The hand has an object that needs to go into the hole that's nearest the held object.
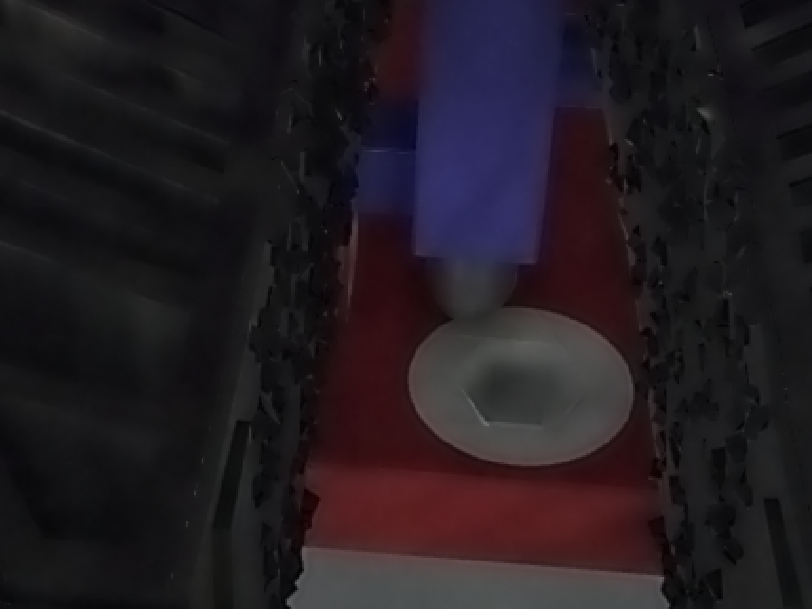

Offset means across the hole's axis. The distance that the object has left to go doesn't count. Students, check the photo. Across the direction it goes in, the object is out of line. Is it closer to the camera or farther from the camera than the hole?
Farther
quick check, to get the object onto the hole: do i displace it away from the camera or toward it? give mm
toward the camera, 4.3 mm
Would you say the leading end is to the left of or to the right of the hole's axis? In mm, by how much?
left, 4.0 mm
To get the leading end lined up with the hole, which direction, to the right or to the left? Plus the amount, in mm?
right, 4.0 mm
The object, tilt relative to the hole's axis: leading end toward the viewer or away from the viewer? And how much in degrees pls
away, 5 degrees
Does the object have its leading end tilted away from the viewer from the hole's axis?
yes
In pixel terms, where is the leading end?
(469,301)
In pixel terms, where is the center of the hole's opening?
(520,386)
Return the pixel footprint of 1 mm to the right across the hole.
15.1
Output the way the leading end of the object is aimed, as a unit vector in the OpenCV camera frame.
[-0.06, 0.68, 0.73]
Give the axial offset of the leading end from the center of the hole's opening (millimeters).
3.3 mm
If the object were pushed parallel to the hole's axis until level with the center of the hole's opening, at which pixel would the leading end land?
(466,337)
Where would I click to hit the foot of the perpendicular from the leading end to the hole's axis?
(524,350)
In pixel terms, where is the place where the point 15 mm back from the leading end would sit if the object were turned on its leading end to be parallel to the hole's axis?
(484,124)
